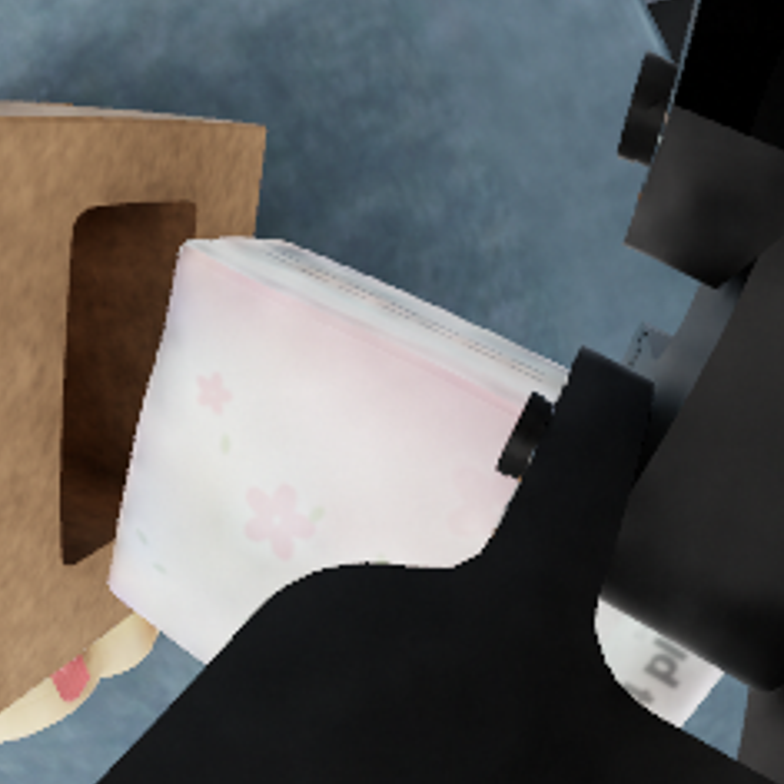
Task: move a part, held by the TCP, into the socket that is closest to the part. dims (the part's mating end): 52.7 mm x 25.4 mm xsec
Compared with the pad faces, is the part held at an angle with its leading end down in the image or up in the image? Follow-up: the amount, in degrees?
0 degrees
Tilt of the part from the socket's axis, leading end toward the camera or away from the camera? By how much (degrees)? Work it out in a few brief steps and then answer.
If it were straight, the part would be seen about 60° from end-on
It's seen about 62° from end-on
Its back end leans 62 - 60 = 2° away from the camera, so its leading end points toward the camera
Final answer: toward, 2 degrees
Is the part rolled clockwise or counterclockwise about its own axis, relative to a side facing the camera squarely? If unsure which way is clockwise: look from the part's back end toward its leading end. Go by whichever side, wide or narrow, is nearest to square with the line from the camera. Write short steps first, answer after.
Across its leading end, its midline runs from (145, 554) to (230, 232)
Square to the camera, that would run from (92, 570) to (274, 254)
So it's rolled about 30° counterclockwise
Final answer: counterclockwise
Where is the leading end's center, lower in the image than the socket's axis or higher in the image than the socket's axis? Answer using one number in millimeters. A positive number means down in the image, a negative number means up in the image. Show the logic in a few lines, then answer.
Leading end at (183, 412), socket at (126, 387)
Gap along the axis ≈ 10.4 mm
Pushed straight in, it lands at (125, 389)
Its miss has a component of 2.1 px down in the image
Scale that way ≈ 6.81 px/mm
Offset = 2.1 / 6.81 = 0.3 mm
Final answer: 0.3
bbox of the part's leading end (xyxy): [94, 231, 277, 584]
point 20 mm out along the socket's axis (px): (242, 433)
